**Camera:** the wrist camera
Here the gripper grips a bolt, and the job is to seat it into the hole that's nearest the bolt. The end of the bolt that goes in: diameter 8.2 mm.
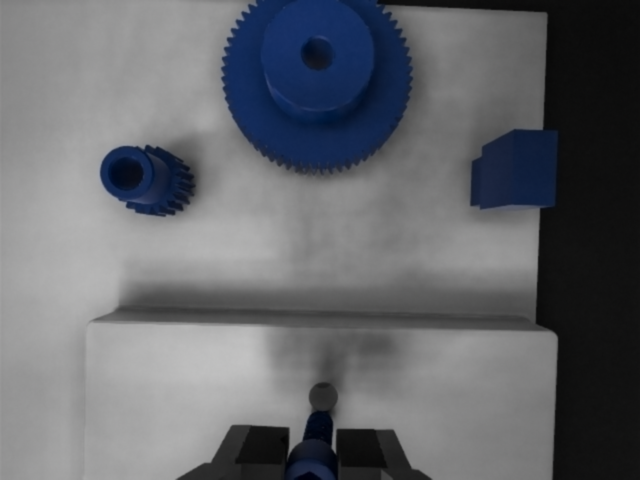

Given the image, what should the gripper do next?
Swing the bolt's rear end 6 degrees right and 6 degrees away from the camera, pivoting on its leading end. Move the bolt 1 mm right and 8 mm toward the camera. Then slide it straight in.
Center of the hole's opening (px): [323, 396]
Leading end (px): [320, 423]
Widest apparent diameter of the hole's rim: 29 px
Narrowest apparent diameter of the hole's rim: 28 px
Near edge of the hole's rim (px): [322, 382]
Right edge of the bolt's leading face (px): [333, 423]
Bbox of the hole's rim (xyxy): [309, 382, 337, 410]
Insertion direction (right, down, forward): [-0.02, -0.01, 1.00]
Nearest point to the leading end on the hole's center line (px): [323, 399]
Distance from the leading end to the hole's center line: 8 mm
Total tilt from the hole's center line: 9 degrees
